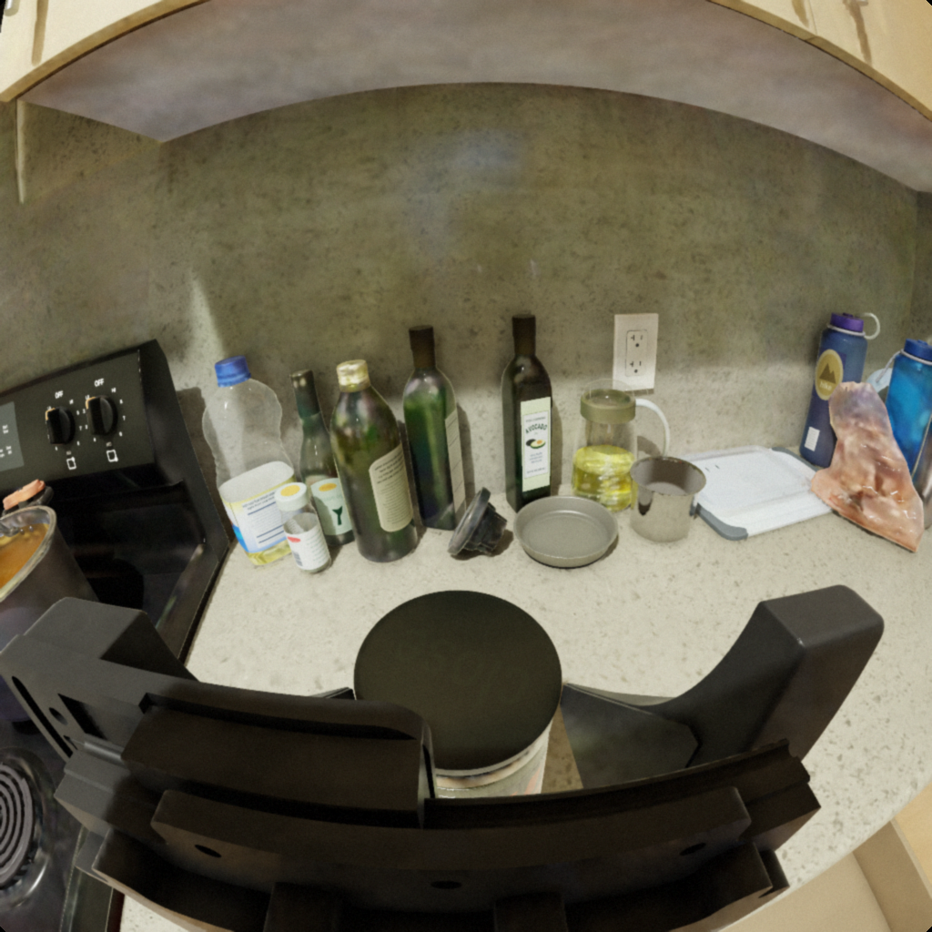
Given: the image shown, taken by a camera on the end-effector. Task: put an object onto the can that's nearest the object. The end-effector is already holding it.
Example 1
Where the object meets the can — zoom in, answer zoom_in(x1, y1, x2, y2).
zoom_in(310, 460, 660, 810)
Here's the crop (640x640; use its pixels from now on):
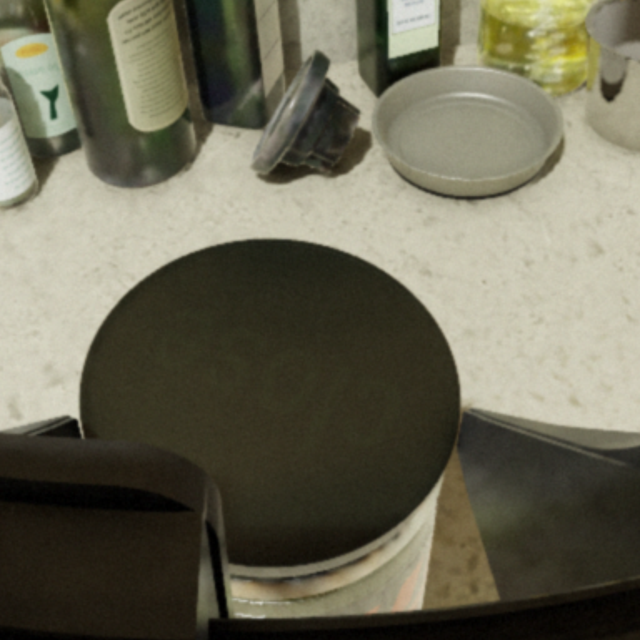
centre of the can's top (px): (272,429)
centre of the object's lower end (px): (270,403)
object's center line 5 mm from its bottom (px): (269,392)
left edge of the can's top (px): (101,450)
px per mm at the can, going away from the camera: 3.8
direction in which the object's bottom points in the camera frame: [-0.01, 0.81, 0.59]
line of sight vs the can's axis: 33°
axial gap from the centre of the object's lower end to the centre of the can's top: 8.1 mm
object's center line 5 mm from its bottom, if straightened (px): (267,389)
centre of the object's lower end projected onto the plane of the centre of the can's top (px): (273,423)
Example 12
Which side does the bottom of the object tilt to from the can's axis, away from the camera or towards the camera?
away
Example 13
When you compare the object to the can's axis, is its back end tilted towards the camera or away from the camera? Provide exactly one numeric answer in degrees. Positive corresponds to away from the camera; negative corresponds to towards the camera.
-8
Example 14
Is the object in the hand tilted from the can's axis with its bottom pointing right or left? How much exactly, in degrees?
left, 4°
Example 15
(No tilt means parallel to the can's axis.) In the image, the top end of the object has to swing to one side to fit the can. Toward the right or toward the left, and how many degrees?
Toward the left, 4°
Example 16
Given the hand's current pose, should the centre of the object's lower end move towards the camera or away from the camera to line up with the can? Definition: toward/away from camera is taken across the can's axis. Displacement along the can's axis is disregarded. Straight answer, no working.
towards
